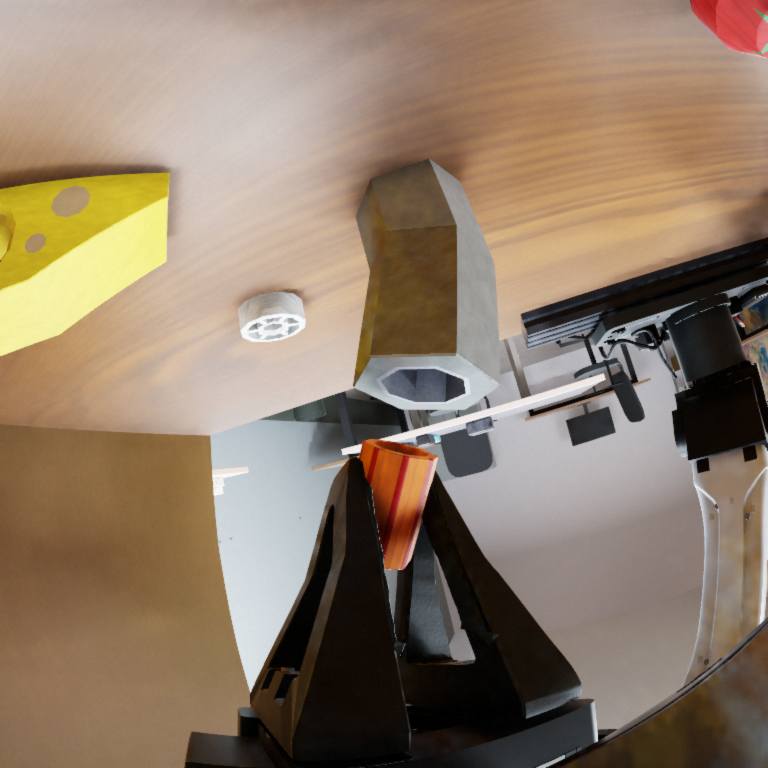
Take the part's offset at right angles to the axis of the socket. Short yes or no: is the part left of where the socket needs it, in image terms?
Yes
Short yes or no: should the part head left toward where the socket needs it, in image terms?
No
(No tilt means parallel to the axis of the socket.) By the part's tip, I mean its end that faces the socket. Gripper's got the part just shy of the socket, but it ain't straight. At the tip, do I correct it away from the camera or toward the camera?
Away
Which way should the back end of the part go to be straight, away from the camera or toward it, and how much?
Toward the camera, 23 degrees.
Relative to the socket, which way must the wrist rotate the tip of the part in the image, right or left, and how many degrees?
Left, 9 degrees
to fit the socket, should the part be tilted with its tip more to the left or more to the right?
left
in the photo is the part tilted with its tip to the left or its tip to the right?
right
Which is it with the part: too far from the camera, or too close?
Too far from the camera, 10.3 mm.
